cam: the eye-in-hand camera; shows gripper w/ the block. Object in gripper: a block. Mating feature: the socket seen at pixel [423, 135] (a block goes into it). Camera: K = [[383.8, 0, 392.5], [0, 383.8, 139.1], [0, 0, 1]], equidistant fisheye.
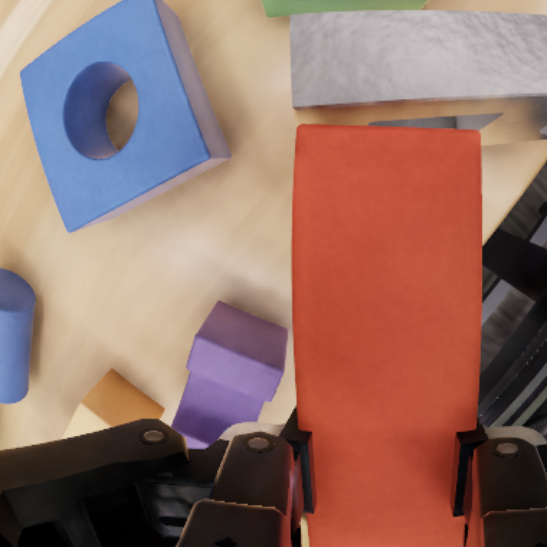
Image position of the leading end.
[387, 143]
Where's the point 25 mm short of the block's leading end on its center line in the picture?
[385, 248]
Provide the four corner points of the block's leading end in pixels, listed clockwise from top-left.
[294, 121], [482, 127], [449, 158], [323, 155]
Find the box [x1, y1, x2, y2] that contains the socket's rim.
[356, 112, 506, 153]
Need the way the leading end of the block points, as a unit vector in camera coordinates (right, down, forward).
[0.02, -0.98, 0.21]
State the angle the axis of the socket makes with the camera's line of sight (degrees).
78
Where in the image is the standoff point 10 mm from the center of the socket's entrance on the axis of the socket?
[427, 166]
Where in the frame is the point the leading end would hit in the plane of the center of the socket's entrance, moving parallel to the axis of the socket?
[384, 117]
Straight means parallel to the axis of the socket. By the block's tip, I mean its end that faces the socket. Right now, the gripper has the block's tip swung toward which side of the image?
Right
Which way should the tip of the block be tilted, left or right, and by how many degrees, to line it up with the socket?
Left, 8 degrees
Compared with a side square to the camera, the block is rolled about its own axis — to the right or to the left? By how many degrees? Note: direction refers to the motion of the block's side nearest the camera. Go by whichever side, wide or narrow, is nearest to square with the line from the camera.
0°
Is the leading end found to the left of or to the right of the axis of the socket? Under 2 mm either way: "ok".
left
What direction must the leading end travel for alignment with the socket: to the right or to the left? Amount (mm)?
9.9 mm right
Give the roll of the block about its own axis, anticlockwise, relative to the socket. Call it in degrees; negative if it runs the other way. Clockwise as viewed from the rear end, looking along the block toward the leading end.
8
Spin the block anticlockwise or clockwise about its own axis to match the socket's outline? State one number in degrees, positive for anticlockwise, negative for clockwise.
-8
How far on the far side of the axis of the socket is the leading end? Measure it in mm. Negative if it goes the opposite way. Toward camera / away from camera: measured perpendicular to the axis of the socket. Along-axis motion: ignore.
-25.7
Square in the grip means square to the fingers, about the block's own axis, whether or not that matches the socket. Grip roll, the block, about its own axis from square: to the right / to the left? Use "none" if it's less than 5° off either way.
none
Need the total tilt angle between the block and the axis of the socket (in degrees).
8
